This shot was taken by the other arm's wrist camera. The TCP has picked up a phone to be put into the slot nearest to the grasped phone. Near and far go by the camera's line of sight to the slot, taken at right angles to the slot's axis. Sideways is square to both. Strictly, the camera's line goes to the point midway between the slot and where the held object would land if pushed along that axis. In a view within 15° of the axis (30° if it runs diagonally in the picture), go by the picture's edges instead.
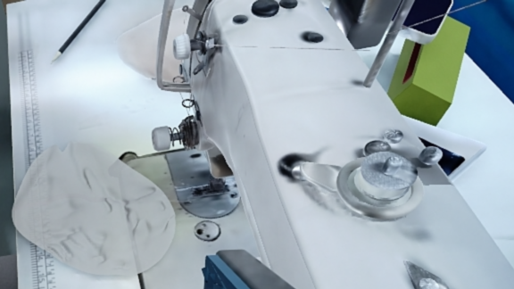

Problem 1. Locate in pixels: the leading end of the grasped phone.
(442, 22)
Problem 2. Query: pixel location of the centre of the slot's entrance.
(414, 56)
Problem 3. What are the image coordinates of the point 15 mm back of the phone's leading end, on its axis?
(427, 16)
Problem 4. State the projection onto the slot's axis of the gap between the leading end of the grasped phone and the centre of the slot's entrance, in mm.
4.5
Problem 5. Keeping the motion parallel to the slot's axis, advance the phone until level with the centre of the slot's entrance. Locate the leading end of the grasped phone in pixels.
(446, 24)
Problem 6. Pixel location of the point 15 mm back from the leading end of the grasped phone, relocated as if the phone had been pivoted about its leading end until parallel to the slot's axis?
(428, 15)
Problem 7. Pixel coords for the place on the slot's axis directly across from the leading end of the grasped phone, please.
(410, 54)
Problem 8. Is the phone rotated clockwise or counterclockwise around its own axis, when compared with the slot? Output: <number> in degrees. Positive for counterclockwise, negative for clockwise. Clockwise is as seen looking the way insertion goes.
0.4
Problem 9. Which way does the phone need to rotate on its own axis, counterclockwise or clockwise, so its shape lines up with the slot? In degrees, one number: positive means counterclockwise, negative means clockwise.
-0.4
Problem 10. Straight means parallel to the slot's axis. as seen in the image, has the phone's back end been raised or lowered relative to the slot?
it's been lowered.
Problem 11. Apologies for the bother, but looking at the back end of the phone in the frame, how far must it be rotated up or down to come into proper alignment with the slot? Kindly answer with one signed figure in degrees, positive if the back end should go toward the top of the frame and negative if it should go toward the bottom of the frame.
+4.8°
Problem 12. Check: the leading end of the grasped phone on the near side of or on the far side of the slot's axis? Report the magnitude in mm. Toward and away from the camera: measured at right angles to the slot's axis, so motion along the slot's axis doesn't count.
Hard to tell from this view: probably between 25.0 mm to the near side and 9.0 mm to the near side. A closer look or another angle would help.
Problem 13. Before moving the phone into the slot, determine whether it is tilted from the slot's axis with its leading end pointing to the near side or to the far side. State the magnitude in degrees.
10.0 deg to the near side
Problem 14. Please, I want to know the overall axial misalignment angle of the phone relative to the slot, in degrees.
11.1
